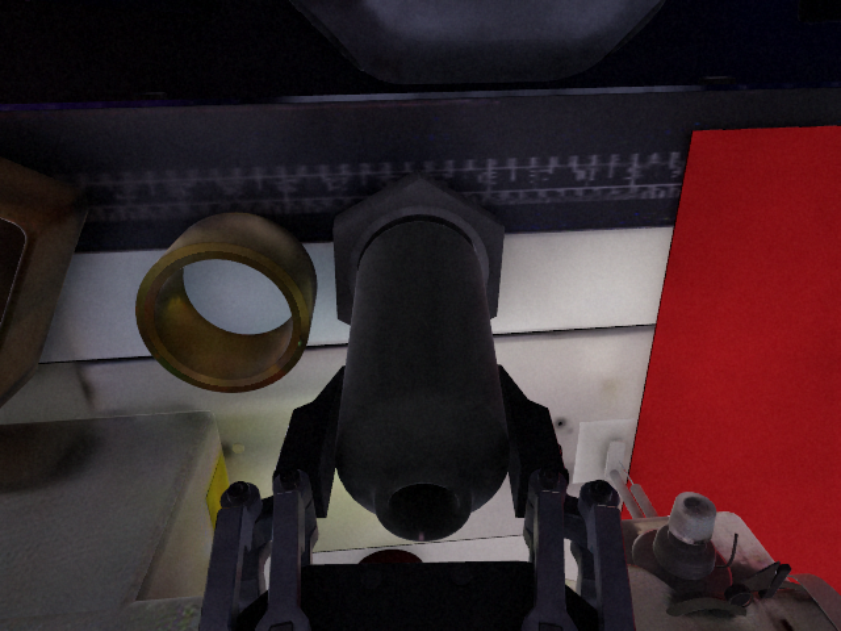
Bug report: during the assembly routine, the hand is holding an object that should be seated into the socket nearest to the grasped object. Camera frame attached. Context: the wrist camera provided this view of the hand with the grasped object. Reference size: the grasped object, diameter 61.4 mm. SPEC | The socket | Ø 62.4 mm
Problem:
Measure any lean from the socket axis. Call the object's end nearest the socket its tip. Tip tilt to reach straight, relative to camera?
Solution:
3° away from the camera.
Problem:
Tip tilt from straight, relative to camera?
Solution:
3° toward the camera.
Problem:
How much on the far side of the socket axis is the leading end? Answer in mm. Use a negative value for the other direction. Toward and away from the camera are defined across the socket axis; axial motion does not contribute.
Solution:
+0.5
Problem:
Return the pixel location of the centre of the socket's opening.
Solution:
(419, 275)
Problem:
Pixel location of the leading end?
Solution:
(420, 278)
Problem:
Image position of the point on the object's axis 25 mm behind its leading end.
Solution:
(420, 302)
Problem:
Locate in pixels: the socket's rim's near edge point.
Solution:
(405, 215)
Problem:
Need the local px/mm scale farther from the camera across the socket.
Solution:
1.8
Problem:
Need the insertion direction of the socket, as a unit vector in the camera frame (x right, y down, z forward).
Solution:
[-0.09, -0.44, 0.89]
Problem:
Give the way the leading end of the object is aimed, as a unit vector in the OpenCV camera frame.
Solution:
[-0.01, -0.50, 0.87]
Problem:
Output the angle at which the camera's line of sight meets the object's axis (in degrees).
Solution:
26
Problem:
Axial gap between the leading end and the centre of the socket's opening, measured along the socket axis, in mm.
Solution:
3.5 mm
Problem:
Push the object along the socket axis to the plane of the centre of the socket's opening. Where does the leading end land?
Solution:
(419, 275)
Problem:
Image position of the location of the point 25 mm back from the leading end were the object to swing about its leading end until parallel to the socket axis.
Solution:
(424, 299)
